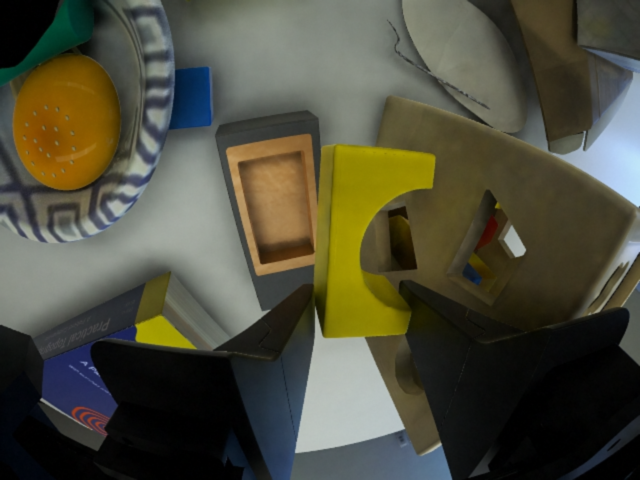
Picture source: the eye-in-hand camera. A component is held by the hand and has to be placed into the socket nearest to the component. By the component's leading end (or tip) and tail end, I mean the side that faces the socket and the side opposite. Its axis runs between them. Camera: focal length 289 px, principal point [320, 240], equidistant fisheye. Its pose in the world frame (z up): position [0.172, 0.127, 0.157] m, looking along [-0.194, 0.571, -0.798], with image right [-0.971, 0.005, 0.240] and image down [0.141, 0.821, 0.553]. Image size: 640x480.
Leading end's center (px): [354, 227]
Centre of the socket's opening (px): [279, 212]
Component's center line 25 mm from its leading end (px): [372, 249]
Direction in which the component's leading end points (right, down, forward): [-0.11, -0.31, 0.94]
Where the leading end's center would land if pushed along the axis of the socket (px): [325, 182]
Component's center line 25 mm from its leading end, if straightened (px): [380, 268]
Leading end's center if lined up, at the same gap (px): [293, 266]
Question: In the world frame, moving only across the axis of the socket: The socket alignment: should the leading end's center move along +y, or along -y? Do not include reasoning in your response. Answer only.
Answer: +y
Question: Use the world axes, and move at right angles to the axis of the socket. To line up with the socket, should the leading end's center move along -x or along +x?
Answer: +x
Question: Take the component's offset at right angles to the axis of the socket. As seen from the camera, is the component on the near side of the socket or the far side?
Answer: near
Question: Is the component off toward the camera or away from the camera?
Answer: toward the camera
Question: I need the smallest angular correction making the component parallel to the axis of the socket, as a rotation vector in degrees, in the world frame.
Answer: [-17, -7, 0]
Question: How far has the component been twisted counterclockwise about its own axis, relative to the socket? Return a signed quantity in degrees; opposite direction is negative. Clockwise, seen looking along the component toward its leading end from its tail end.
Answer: -11
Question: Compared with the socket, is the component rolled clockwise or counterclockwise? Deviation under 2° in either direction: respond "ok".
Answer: Clockwise
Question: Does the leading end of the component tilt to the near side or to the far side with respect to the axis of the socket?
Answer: Far side
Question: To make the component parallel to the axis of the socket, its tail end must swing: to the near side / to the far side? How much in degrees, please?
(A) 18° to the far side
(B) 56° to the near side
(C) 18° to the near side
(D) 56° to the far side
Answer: A
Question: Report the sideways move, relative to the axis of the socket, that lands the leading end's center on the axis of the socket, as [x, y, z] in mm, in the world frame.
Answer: [24.5, 14.2, 0.0]
